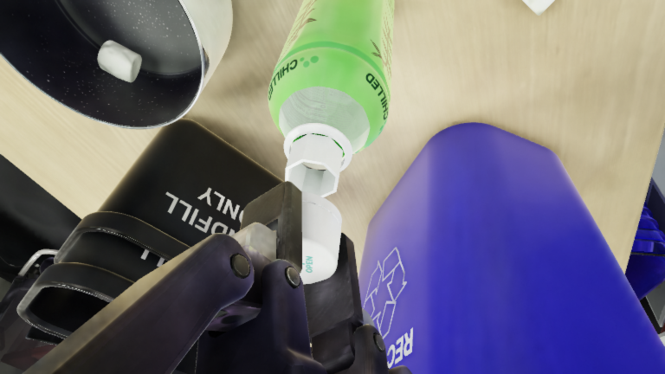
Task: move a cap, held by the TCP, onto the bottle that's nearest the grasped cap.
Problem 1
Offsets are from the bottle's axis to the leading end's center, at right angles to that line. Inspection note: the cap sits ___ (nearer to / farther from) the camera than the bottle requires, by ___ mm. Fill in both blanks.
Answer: Nearer to, 5 mm
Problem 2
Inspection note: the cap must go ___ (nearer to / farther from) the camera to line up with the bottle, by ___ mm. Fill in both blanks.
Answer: Farther from, 5 mm
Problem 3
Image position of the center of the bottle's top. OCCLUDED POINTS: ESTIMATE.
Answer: [311, 179]
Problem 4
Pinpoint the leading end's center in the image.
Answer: [303, 217]
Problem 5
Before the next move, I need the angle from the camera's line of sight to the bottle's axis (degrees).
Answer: 47°
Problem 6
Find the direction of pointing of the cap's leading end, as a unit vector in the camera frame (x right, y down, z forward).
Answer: [0.10, -0.72, 0.69]
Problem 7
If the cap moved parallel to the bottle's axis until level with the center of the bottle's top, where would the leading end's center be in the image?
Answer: [313, 171]
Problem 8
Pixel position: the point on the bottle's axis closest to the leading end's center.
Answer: [301, 225]
